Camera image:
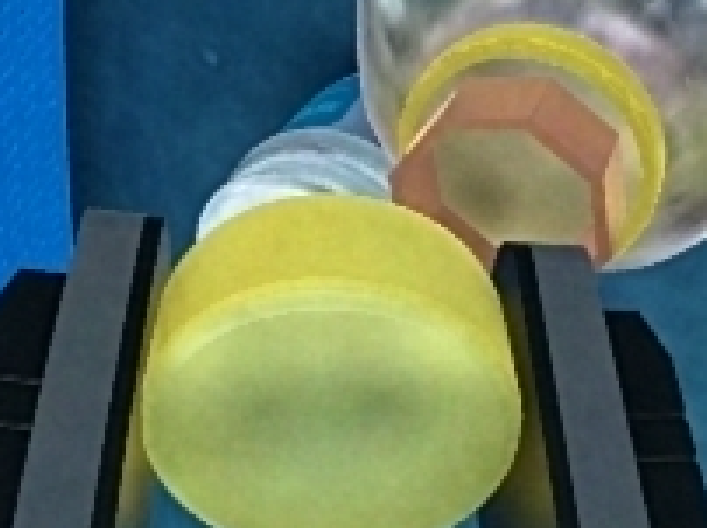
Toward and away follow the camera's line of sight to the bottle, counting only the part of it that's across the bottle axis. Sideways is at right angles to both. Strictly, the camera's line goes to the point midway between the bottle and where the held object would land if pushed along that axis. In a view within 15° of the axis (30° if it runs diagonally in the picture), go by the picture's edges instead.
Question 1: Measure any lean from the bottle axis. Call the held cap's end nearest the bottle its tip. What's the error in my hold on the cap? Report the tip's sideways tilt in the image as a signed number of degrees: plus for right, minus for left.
-20°
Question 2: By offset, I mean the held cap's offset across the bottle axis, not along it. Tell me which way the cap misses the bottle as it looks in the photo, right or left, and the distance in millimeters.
Left, 8.0 millimeters
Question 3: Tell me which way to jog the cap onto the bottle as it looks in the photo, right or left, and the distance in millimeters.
Right, 8.0 millimeters
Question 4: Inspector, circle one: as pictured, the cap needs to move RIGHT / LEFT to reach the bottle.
Right
